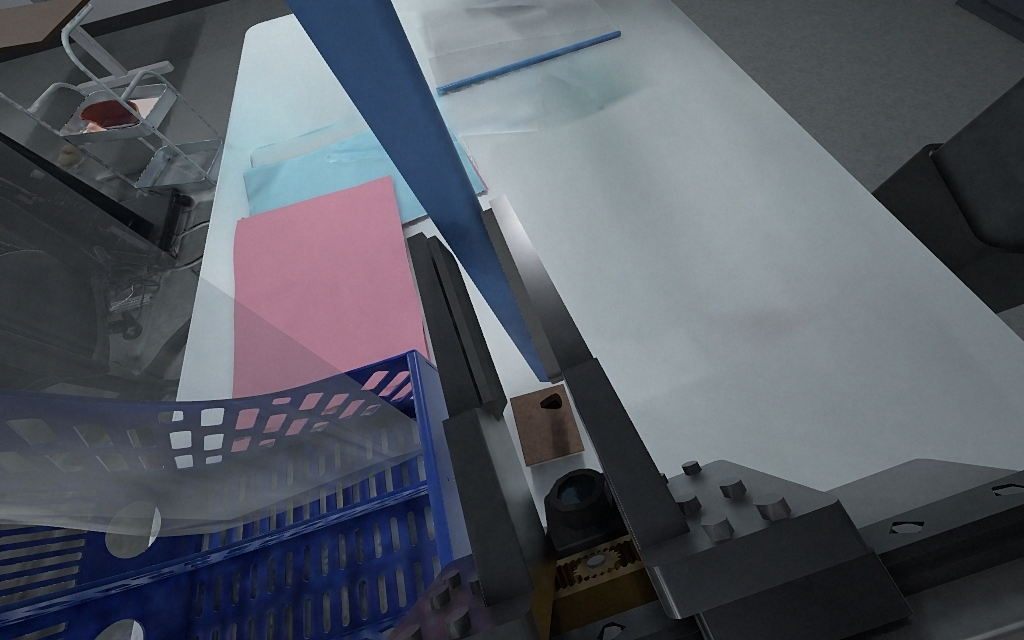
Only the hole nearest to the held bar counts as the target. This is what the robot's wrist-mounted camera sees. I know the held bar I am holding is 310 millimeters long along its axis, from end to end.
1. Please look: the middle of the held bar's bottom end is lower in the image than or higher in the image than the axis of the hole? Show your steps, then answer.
Leading end at (547, 377), hole at (551, 402)
Gap along the axis ≈ 29.8 mm
Pushed straight in, it lands at (548, 387)
Its miss has a component of 15.5 px toward the top of the picture
Scale that way ≈ 1.21 px/mm
Offset = 15.5 / 1.21 = 12.8 mm
Final answer: Higher
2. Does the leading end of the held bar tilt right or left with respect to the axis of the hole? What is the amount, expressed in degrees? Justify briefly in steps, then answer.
Leading end at (547, 377)
50 mm back along its center line: (537, 359)
If it were straight, that would be at (546, 357)
The difference has a component of 8.9 px left
At about 1.62 px/mm, that's 8.9 / 1.62 = 5.5 mm
Its upper end leans asin(5.5 / 50) = 6° that way, so its leading end points right
Final answer: Right, 6 degrees
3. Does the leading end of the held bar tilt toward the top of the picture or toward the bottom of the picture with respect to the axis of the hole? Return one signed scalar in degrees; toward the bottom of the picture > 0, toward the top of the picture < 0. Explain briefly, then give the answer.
Leading end at (547, 377)
50 mm back along its center line: (537, 359)
If it were straight, that would be at (546, 357)
The difference has a component of 1.7 px toward the bottom of the picture
At about 1.55 px/mm, that's 1.7 / 1.55 = 1.1 mm
Its upper end leans asin(1.1 / 50) = 1° that way, so its leading end points toward the top of the picture
Final answer: -1
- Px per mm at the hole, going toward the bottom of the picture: 1.2
